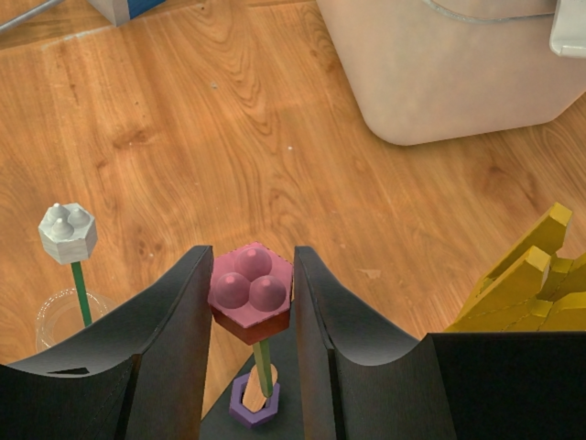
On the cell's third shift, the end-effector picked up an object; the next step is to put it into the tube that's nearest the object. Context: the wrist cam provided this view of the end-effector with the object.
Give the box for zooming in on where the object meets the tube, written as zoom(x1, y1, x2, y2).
zoom(190, 320, 310, 440)
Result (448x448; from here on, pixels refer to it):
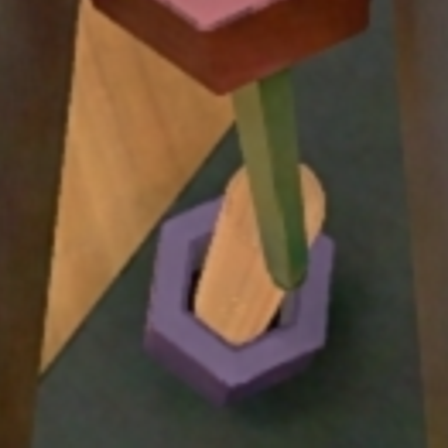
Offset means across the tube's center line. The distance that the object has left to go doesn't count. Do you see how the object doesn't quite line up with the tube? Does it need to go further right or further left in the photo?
It needs to go further left.
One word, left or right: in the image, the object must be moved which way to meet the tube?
left
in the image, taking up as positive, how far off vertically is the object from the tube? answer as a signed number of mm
-8.9 mm
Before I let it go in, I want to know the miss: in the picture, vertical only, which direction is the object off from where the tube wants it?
Down
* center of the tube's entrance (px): [274, 205]
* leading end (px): [289, 275]
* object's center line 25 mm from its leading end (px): [283, 234]
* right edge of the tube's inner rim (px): [317, 206]
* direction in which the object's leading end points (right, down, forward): [-0.01, 0.46, 0.89]
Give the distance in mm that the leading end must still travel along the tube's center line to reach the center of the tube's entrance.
Unclear when looking along the axis: roughly 0 to 16 mm. A look from the side would help.
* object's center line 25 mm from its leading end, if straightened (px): [310, 234]
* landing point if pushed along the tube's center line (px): [287, 278]
